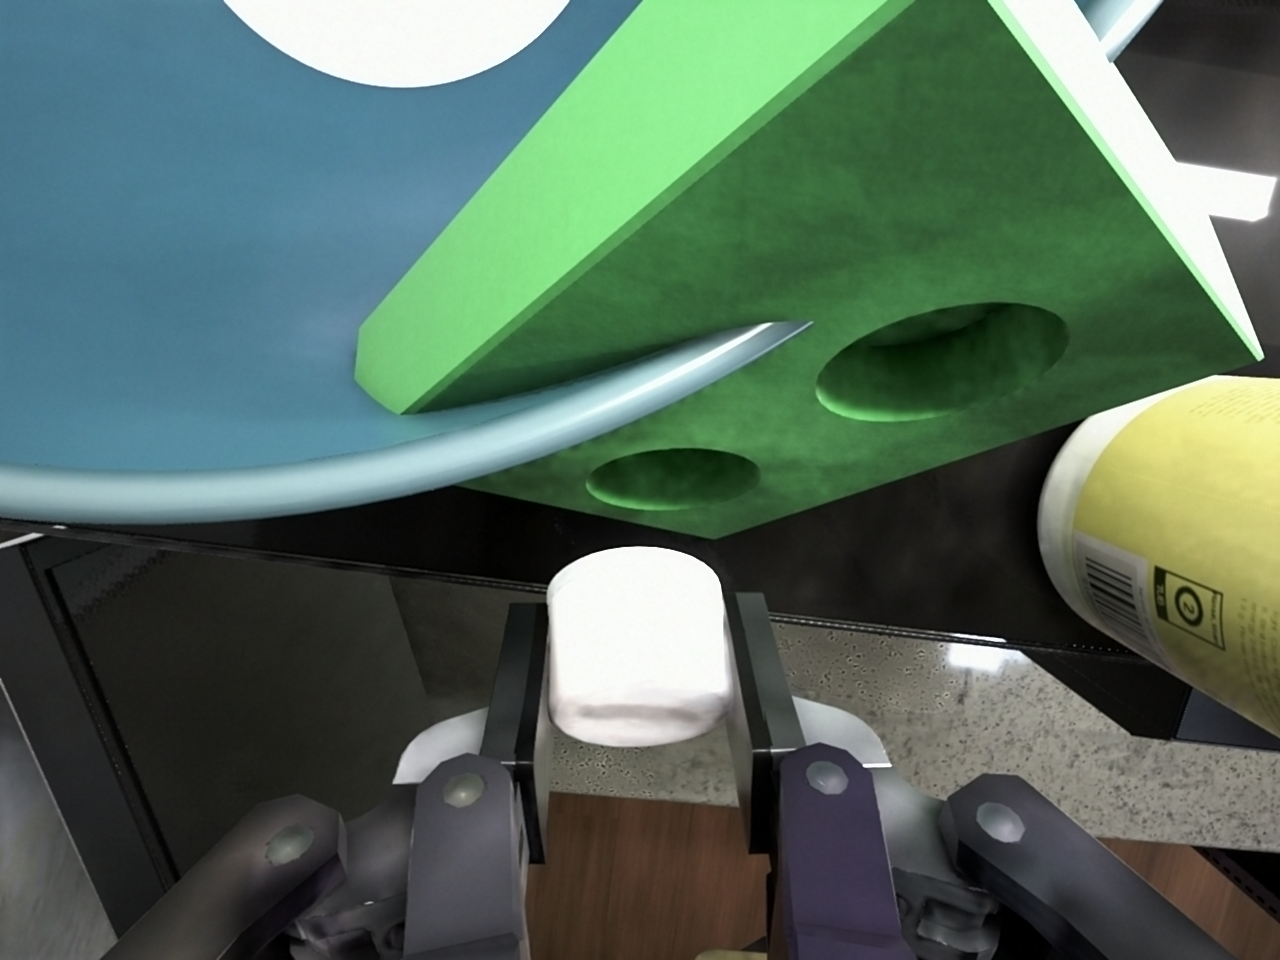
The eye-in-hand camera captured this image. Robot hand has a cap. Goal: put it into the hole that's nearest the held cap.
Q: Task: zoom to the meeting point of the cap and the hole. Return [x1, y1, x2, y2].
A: [420, 340, 910, 830]
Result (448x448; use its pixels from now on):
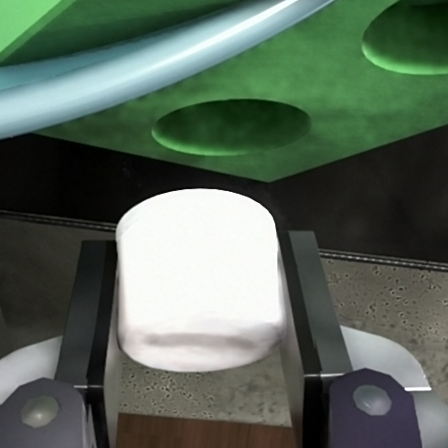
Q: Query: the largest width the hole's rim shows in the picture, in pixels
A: 160 px
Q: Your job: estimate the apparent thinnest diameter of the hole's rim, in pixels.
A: 56 px
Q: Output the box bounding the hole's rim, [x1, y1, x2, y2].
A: [152, 98, 311, 155]
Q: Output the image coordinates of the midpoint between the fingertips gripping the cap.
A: (199, 269)
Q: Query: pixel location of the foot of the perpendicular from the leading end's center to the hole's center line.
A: (238, 227)
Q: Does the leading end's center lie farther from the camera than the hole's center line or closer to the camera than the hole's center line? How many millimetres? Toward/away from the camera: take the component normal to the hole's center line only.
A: farther, 2.7 mm
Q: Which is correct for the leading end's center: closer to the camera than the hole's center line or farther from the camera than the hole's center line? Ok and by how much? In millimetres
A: farther, 2.7 mm
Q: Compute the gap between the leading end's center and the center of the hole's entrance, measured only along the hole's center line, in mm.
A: 20.1 mm
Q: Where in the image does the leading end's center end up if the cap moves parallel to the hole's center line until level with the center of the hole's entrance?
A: (191, 137)
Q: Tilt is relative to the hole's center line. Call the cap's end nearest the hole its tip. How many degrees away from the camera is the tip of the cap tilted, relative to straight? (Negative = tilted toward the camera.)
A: 18°
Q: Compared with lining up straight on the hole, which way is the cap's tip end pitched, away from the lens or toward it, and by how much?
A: Away from the lens, 18°
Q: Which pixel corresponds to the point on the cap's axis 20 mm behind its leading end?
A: (201, 330)
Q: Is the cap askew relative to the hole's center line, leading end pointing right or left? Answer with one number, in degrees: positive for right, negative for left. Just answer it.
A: -1
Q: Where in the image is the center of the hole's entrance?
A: (231, 130)
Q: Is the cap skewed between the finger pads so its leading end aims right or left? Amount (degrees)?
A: left, 1 degree
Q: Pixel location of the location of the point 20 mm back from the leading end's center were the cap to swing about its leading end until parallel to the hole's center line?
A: (200, 338)
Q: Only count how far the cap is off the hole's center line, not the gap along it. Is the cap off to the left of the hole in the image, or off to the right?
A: It's off to the left.
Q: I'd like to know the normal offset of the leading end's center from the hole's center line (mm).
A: 8.8 mm
